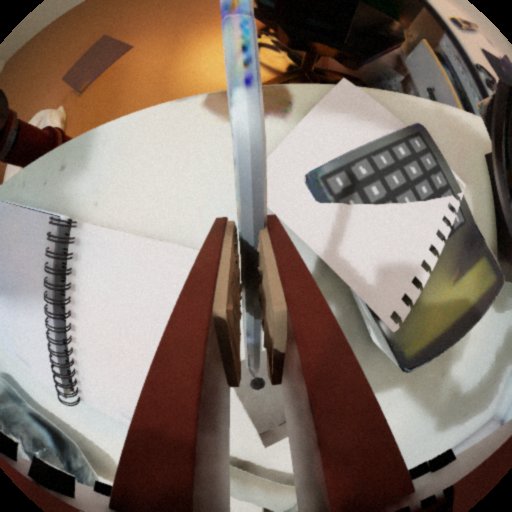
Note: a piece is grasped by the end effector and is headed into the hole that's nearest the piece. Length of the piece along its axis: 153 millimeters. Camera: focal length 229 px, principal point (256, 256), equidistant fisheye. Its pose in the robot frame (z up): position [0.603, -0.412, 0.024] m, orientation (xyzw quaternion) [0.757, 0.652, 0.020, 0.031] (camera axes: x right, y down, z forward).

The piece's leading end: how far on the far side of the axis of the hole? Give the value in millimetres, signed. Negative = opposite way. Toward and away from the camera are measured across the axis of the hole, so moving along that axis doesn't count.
-2.7
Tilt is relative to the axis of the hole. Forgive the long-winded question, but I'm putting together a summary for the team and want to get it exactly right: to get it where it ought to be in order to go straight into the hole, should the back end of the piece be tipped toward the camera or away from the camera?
Away
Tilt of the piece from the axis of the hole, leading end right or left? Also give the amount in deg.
5° left
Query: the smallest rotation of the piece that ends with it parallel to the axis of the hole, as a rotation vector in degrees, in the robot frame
[2, -9, 6]
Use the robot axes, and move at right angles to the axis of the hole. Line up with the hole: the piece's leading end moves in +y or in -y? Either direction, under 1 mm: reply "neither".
neither
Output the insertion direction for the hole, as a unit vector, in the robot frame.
[0.93, 0.00, -0.36]
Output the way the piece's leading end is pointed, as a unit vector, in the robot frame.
[0.86, -0.11, -0.50]
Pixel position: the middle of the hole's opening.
(257, 383)
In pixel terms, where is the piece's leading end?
(254, 376)
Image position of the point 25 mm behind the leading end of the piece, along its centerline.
(253, 353)
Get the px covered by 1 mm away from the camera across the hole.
1.4
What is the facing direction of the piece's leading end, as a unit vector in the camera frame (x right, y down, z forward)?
[0.03, 0.83, 0.56]
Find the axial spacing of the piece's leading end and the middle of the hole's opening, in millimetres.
11.4
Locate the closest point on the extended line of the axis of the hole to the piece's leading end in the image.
(254, 372)
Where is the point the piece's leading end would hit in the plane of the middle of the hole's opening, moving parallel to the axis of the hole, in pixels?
(257, 387)
